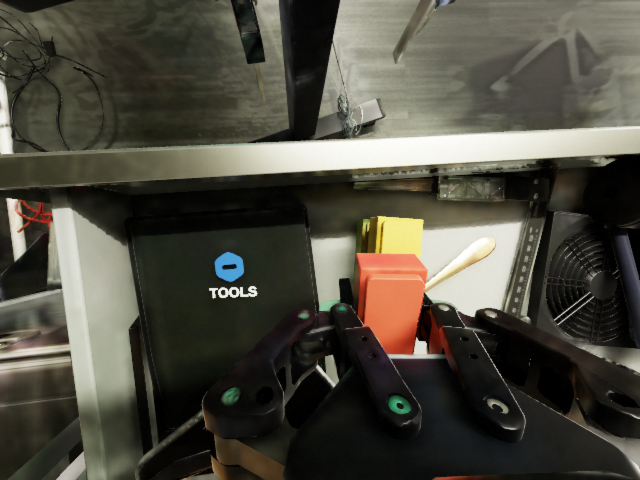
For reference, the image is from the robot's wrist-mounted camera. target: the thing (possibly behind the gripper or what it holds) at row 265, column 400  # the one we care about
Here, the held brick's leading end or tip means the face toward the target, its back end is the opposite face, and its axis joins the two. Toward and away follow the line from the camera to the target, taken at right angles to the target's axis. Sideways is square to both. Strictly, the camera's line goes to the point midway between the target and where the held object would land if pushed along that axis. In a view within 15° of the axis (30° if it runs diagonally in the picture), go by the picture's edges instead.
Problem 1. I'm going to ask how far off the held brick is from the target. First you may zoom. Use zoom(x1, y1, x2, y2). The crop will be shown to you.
zoom(270, 160, 510, 400)
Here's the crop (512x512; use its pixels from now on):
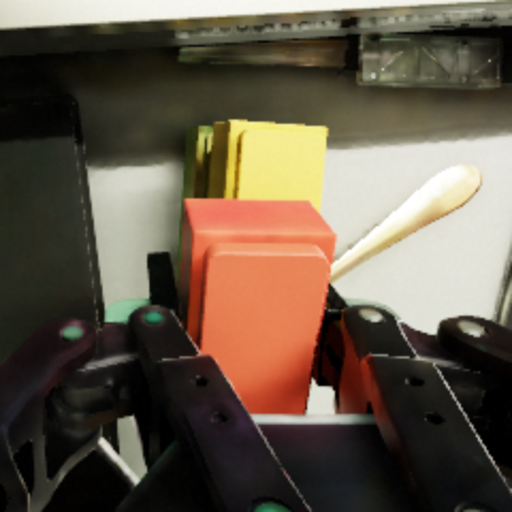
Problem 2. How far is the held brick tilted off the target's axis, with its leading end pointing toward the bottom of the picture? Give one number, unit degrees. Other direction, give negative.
-19
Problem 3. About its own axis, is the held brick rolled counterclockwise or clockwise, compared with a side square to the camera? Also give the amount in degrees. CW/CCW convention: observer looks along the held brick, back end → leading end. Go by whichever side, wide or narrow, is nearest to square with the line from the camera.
Clockwise, 20°
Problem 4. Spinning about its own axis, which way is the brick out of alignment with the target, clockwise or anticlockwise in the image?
It's out anticlockwise.
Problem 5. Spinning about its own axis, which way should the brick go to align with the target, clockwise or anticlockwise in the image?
It should go clockwise.
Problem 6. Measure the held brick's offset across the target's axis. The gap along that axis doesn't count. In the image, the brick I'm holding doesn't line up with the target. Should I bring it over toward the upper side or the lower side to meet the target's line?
upper
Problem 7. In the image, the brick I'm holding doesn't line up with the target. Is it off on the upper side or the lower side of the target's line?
lower
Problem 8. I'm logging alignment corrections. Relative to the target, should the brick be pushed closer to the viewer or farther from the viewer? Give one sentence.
It should be pushed farther from the viewer.
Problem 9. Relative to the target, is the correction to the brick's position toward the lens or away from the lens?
Away from the lens
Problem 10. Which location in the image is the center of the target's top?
(277, 225)
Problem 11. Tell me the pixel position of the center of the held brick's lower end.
(235, 304)
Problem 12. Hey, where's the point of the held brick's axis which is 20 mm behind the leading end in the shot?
(251, 352)
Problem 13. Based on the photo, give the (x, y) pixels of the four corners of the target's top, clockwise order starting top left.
(242, 127), (328, 133), (312, 321), (227, 317)
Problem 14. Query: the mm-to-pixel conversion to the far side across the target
3.1
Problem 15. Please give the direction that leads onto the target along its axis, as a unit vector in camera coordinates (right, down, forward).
[-0.09, -0.04, 1.00]
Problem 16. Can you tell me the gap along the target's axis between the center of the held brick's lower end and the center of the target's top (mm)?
16.8 mm
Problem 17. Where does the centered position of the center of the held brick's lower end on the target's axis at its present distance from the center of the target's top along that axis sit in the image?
(302, 234)
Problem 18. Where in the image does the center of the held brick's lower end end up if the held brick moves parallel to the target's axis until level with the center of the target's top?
(217, 288)
